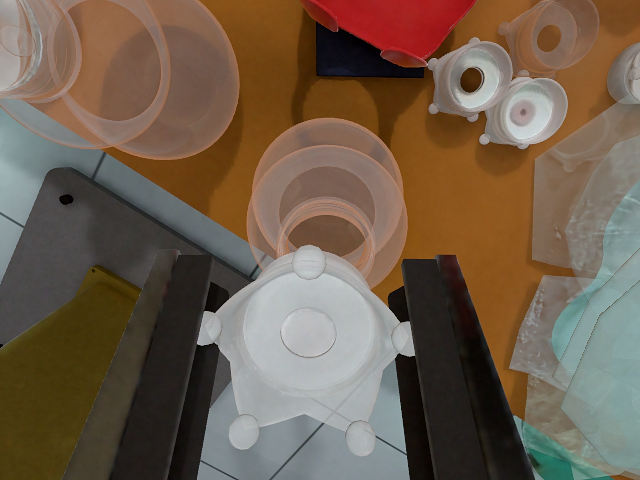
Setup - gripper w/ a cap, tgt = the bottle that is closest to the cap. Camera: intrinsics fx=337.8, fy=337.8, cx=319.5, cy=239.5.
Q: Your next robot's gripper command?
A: Tilt the cap's tail end 7° to the far side, pivoting on its leading end. Move the cap 3.6 mm right and 7.6 mm to the near side. Then push it straight on.

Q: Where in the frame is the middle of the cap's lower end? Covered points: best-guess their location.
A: [311, 310]

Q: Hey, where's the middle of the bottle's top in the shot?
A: [325, 256]

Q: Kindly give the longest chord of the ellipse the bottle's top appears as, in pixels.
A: 98

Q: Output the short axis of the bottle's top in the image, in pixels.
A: 89

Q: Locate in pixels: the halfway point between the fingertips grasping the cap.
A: [308, 272]

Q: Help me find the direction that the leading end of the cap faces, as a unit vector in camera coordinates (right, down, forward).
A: [0.02, -0.22, 0.98]

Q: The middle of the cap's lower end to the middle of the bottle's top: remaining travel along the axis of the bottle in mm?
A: 26.4 mm

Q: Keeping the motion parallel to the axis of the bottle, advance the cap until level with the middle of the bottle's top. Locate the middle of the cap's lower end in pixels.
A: [314, 273]

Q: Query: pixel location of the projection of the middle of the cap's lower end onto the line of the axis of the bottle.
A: [324, 288]
